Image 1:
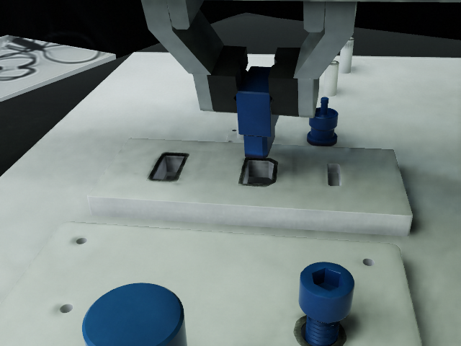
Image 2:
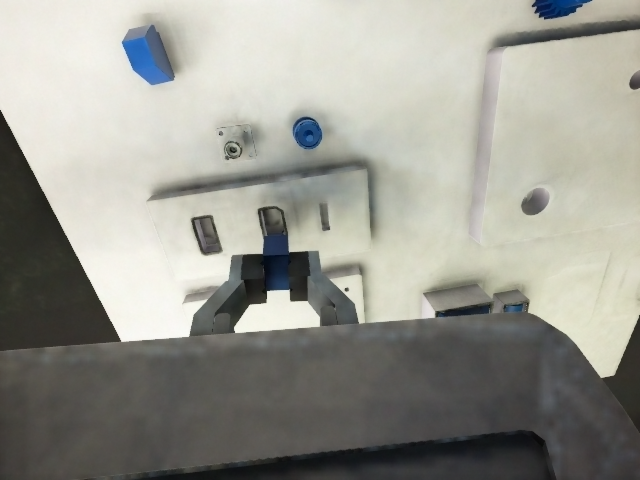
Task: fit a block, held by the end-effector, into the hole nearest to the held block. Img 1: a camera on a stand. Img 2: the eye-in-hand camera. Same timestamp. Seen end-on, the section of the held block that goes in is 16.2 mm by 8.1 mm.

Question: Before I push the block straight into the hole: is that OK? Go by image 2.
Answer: Not yet. Tilt the block's tail end 7 degrees towards the camera, pivoting on its leading end. Turn it 7 degrees counterclockwise, as seen from its tail end. Move the block 0.0020 m left and 0.0052 m towards the camera. Then push it straight in.
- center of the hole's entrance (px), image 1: [259, 171]
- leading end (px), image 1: [260, 145]
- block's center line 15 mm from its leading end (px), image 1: [259, 110]
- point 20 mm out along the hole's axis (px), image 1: [259, 124]
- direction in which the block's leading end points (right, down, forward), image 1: [0.07, 0.81, 0.59]
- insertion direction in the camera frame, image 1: [0.03, 0.87, 0.50]
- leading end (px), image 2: [277, 246]
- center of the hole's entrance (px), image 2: [273, 226]
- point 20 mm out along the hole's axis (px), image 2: [273, 242]
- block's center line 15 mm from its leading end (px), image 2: [277, 263]
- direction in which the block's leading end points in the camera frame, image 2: [-0.11, -0.54, 0.83]
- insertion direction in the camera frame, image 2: [-0.12, -0.44, 0.89]
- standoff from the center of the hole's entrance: 0.0141 m
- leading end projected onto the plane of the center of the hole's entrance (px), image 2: [277, 234]
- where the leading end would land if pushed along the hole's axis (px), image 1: [260, 178]
